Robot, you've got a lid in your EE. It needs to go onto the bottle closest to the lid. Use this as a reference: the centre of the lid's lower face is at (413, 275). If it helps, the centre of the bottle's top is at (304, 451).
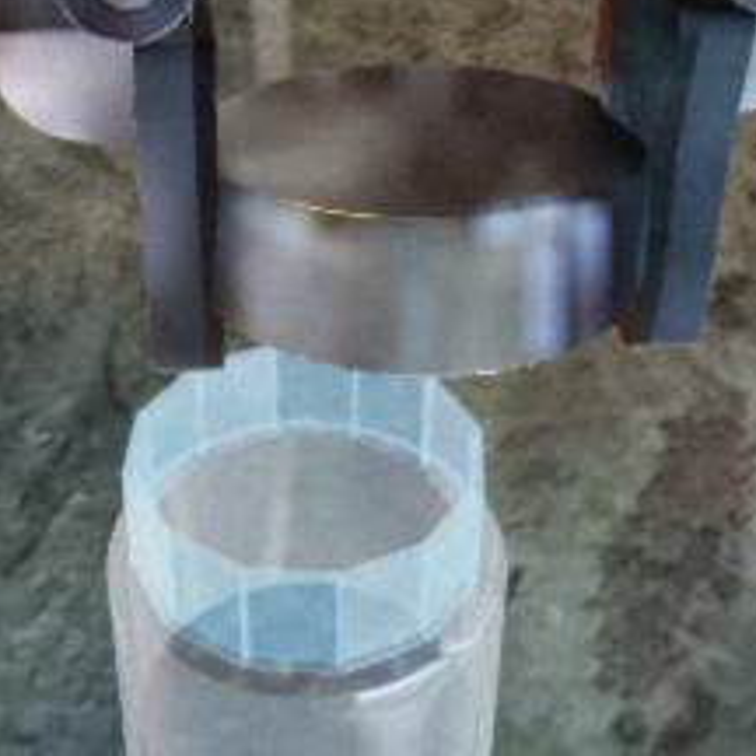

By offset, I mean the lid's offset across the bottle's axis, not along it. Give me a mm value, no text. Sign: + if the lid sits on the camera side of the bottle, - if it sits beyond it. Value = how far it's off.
-8.8

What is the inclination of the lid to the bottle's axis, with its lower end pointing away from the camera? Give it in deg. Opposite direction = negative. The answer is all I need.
-9

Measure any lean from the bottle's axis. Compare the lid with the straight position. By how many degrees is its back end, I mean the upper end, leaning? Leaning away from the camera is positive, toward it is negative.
+9°

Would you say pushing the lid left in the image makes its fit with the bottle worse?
No

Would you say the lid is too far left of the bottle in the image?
No
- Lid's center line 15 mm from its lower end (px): (417, 134)
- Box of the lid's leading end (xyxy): [200, 192, 634, 381]
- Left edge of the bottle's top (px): (125, 446)
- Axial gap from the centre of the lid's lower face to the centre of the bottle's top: 15.8 mm
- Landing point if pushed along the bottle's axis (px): (409, 398)
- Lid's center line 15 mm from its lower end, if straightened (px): (418, 144)
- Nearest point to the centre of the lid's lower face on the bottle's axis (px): (302, 325)
